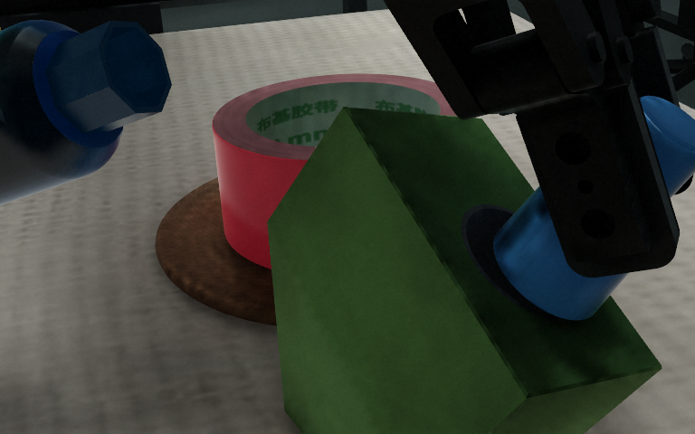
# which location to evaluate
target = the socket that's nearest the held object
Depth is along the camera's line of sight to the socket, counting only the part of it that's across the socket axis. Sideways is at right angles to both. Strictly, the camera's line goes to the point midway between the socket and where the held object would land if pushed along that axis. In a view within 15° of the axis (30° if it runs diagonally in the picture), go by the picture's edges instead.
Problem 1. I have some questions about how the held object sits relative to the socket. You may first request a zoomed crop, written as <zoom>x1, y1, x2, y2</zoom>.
<zoom>325, 64, 695, 434</zoom>
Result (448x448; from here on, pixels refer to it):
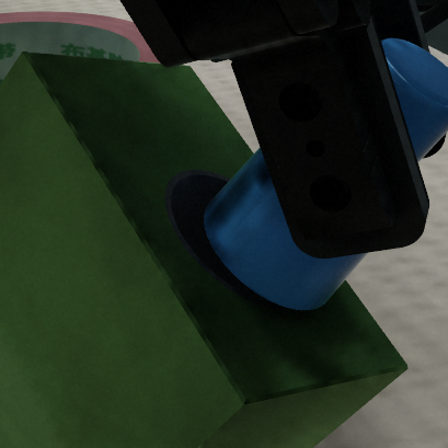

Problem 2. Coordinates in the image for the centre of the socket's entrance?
(240, 236)

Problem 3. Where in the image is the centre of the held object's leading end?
(267, 251)

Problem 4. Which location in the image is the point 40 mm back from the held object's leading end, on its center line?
(399, 101)

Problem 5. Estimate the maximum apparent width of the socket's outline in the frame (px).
168 px

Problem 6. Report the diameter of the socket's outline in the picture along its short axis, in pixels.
84 px

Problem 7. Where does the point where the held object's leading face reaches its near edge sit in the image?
(239, 281)

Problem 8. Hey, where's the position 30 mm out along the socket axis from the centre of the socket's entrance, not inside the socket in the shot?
(339, 130)

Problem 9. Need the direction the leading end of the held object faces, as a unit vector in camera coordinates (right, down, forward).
[-0.45, 0.68, 0.58]

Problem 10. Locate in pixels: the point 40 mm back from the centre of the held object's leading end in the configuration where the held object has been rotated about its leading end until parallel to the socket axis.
(407, 106)

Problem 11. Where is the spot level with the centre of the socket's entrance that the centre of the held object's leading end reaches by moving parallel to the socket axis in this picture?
(263, 255)

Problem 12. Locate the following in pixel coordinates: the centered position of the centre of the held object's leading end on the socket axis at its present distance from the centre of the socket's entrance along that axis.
(244, 232)

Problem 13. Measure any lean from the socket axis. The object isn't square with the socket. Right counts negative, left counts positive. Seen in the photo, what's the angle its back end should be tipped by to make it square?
-2.3°

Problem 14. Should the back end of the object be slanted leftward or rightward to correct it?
It should be slanted rightward.
